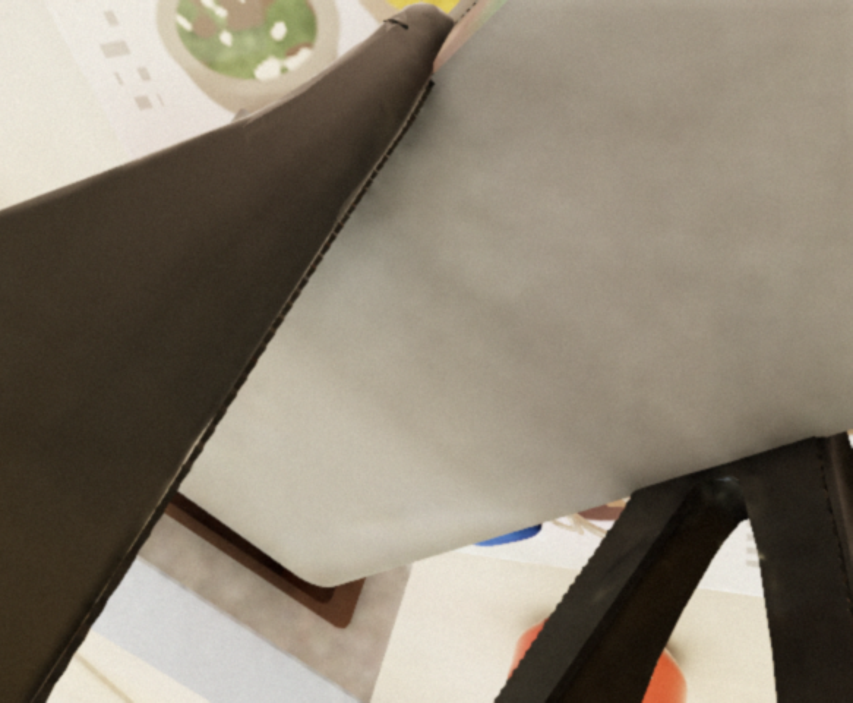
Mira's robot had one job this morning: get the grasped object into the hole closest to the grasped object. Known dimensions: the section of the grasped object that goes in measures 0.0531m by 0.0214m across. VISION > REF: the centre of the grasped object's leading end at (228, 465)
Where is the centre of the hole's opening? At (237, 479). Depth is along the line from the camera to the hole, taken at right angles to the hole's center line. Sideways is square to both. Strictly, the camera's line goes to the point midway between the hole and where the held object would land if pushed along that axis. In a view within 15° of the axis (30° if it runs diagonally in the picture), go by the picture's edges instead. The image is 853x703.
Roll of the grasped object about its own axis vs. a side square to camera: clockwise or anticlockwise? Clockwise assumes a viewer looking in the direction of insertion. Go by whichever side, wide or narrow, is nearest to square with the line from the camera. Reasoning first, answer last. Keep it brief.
Across its leading end, its midline runs from (118, 385) to (332, 541)
Square to the camera, that would run from (157, 351) to (301, 582)
So it's rolled about 25° anticlockwise
Answer: anticlockwise

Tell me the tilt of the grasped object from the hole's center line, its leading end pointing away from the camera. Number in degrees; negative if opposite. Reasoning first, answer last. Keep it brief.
If it were straight, the grasped object would be seen about 32° from end-on
It's seen about 31° from end-on
Its tail end leans 32 - 31 = 1° nearer to the camera, so its leading end points further from the camera
Answer: 1

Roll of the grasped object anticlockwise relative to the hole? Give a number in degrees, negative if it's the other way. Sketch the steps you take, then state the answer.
Across its leading end, its midline runs from (118, 385) to (332, 541)
Matched to the hole, that would run from (115, 389) to (334, 537)
So it's rolled about 2° clockwise
Answer: -2

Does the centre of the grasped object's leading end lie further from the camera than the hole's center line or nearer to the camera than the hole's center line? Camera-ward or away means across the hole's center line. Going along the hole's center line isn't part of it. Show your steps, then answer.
Leading end at (228, 465), hole at (237, 479)
Gap along the axis ≈ 3.4 mm
Pushed straight in, it lands at (220, 470)
Its miss has a component of 10.8 px nearer to the camera
Scale that way ≈ 4.61 px/mm
Offset = 10.8 / 4.61 = 2.3 mm
Answer: nearer

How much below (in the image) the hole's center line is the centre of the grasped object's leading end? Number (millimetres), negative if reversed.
-3.0

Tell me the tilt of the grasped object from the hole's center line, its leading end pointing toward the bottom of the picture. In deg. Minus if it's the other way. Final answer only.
1
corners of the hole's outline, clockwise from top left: (146, 351), (365, 508), (328, 608), (85, 446)
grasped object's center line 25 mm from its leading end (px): (298, 421)
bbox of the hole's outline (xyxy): [85, 351, 365, 608]
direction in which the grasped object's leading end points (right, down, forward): [-0.50, 0.39, 0.77]
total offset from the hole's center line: 3.8 mm
